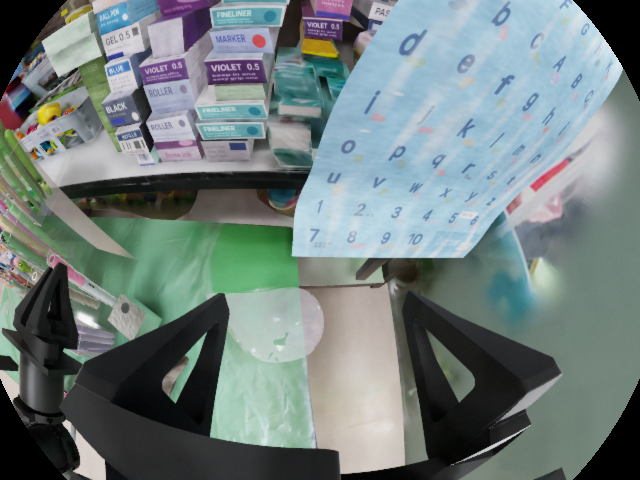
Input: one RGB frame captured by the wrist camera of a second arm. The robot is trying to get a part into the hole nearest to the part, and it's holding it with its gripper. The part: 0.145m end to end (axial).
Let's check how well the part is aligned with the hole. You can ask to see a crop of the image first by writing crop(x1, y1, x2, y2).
crop(70, 260, 170, 360)
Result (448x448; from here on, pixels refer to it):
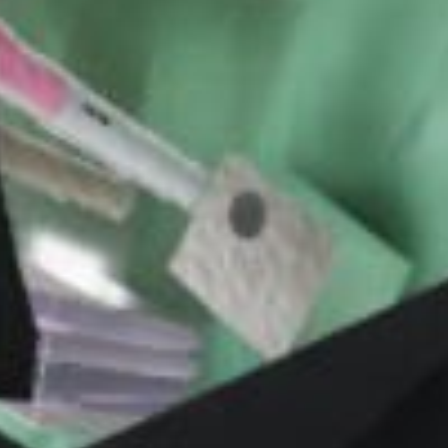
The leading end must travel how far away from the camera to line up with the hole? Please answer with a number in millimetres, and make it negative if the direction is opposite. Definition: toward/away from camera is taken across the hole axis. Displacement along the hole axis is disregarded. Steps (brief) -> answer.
Leading end at [196, 189], hole at [247, 215]
Gap along the axis ≈ 31.9 mm
Pushed straight in, it lands at [247, 209]
Its miss has a component of 1.3 px away from the camera
Scale that way ≈ 2.17 px/mm
Offset = 1.3 / 2.17 = 0.6 mm
Final answer: -0.6
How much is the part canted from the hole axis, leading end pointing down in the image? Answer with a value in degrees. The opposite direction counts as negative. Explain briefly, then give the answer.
Leading end at [196, 189]
50 mm back along its center line: [110, 136]
If it were straight, that would be at [102, 149]
The difference has a component of 15.8 px up in the image
At about 3.42 px/mm, that's 15.8 / 3.42 = 4.6 mm
Its rear end leans asin(4.6 / 50) = 5° that way, so its leading end points down in the image
Final answer: 5
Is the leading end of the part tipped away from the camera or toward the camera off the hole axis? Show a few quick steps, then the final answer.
If it were straight, the part would be seen about 40° from end-on
It's seen about 38° from end-on
Its rear end leans 40 - 38 = 2° toward the camera, so its leading end points away from the camera
Final answer: Away
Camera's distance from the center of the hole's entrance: 41.7 cm
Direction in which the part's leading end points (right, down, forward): [-0.20, 0.50, 0.84]
